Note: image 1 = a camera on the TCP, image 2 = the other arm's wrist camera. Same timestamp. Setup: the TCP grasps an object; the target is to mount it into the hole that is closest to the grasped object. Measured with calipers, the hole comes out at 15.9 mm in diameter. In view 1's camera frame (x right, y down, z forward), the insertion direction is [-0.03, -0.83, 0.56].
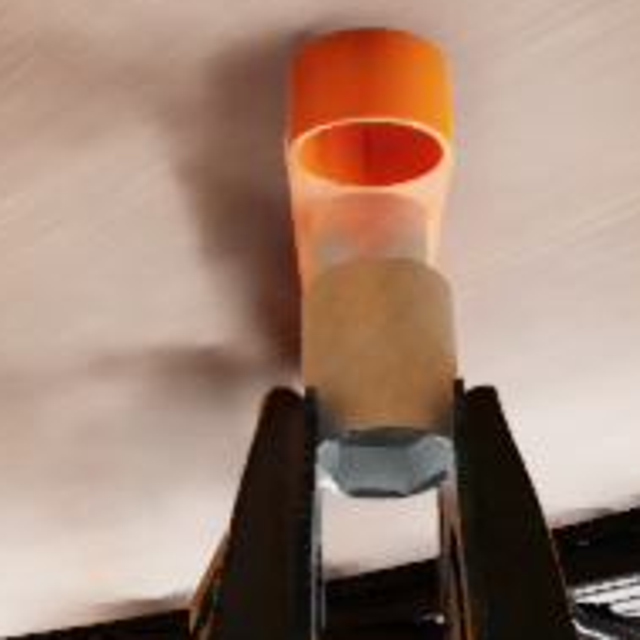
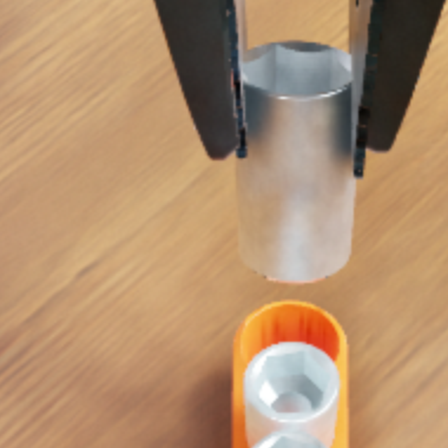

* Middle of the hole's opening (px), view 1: (369, 155)
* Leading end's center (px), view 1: (377, 296)
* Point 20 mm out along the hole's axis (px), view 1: (373, 325)
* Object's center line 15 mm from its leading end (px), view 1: (383, 417)
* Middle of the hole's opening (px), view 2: (289, 344)
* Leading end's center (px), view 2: (294, 253)
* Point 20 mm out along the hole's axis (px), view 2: (290, 230)
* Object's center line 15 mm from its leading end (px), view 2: (297, 123)
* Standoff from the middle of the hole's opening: 17 mm
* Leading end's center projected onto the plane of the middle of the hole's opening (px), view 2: (293, 345)
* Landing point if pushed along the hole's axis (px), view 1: (374, 156)
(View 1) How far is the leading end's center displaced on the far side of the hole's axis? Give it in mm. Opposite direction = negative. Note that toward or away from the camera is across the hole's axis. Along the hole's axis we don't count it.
0
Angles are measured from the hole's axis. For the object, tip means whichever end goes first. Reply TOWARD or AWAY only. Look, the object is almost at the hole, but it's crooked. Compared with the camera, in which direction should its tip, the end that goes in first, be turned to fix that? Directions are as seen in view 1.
TOWARD
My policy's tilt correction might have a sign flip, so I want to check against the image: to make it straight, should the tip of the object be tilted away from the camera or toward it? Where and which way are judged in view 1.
The tip should be tilted toward the camera.
